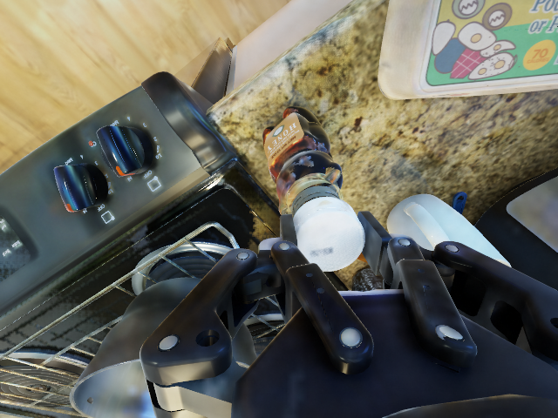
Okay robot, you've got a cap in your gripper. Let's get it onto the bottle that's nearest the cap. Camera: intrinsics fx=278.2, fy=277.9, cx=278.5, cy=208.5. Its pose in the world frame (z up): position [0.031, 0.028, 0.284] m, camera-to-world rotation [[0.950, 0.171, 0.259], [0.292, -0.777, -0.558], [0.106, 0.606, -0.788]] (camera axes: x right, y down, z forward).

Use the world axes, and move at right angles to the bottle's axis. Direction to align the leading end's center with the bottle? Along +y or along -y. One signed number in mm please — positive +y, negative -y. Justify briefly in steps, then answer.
Move right ≈ -0.6 mm, along [0.80, 0.60, 0.00]
Move farther from the camera ≈ 2.9 mm, along [0.60, -0.80, 0.00]
y: -0.6 × 0.6 + 2.9 × -0.8 = -2.7 mm
=> -2.7
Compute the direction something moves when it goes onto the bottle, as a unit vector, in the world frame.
[0.00, 0.00, -1.00]
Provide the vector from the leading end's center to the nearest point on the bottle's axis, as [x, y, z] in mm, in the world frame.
[1.3, -2.7, 0.0]
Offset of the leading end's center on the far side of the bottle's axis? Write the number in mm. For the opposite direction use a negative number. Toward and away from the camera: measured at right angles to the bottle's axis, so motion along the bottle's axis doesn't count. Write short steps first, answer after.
Leading end at (324, 227), bottle at (319, 216)
Gap along the axis ≈ 14.4 mm
Pushed straight on, it lands at (318, 212)
Its miss has a component of 3.4 px closer to the camera
Scale that way ≈ 1.14 px/mm
Offset = 3.4 / 1.14 = 3.0 mm
=> -3.0
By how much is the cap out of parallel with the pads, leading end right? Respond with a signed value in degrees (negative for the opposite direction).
0
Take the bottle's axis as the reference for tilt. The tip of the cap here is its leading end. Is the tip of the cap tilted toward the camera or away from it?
away
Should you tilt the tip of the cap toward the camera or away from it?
toward
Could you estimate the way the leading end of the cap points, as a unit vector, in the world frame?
[0.13, -0.19, -0.97]
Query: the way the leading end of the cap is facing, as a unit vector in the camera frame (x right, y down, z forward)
[-0.03, -0.42, 0.91]
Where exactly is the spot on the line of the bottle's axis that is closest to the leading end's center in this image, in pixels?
(324, 230)
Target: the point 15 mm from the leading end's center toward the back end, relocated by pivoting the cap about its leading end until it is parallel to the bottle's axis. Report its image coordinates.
(330, 244)
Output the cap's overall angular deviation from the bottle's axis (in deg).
14°
